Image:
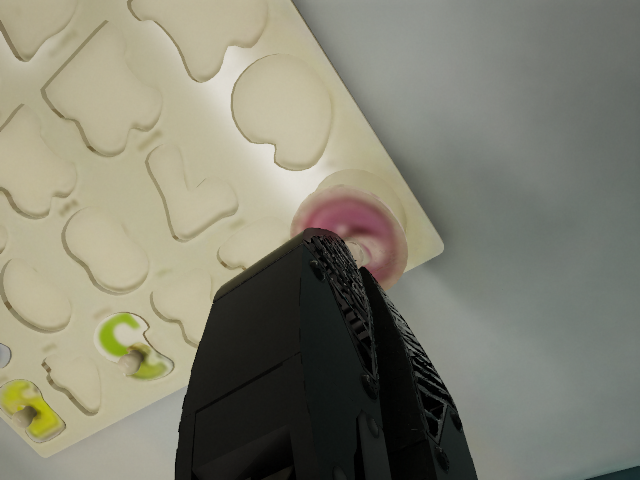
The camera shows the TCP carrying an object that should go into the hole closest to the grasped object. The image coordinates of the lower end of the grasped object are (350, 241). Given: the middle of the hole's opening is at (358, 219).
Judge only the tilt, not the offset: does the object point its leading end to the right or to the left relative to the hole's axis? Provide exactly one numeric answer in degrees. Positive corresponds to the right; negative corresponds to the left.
-2
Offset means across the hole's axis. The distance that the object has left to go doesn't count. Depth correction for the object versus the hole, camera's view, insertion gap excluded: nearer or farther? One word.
farther
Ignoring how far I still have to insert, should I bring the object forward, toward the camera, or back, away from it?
I should bring it back.
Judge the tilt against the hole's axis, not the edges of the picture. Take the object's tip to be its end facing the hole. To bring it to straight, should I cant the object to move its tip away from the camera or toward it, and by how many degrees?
Tip away from the camera, 4°
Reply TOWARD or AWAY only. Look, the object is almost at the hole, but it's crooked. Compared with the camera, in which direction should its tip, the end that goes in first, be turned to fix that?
AWAY
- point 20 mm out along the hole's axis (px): (353, 235)
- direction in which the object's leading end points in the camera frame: [0.15, -0.44, 0.89]
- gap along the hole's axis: 35 mm
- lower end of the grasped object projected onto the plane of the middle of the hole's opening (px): (358, 211)
